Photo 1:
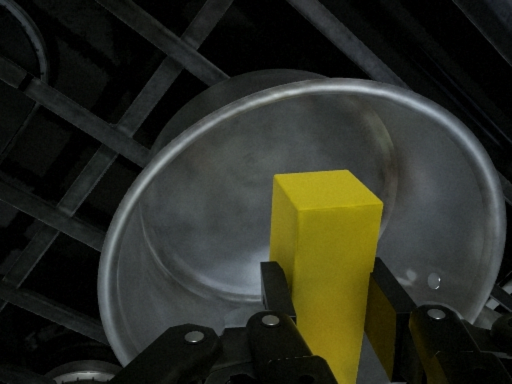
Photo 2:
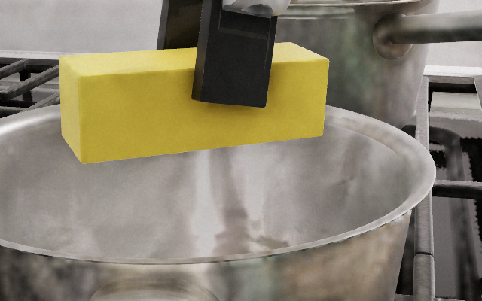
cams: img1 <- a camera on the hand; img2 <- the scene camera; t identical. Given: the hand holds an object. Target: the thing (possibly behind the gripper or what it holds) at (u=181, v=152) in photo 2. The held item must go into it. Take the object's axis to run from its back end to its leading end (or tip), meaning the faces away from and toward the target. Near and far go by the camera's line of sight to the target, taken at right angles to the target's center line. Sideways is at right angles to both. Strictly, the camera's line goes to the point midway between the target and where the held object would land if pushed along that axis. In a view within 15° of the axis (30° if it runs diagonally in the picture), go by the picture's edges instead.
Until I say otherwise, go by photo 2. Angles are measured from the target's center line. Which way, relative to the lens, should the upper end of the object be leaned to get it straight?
Away from the lens

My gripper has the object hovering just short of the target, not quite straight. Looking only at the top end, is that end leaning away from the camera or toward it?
Toward the camera.

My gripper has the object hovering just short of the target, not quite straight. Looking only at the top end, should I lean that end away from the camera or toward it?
Away from the camera.

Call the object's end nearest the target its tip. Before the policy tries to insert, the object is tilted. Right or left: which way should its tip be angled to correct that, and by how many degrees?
Right, 2 degrees

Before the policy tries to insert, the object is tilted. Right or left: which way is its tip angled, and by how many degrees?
Left, 2 degrees

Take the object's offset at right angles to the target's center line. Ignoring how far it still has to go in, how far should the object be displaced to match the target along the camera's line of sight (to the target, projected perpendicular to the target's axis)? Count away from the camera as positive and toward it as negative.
-8.6 mm

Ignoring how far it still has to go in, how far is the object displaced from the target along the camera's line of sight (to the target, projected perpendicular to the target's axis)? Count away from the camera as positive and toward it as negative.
+8.6 mm

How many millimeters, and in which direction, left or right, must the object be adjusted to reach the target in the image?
4.4 mm, left

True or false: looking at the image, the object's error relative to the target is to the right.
True
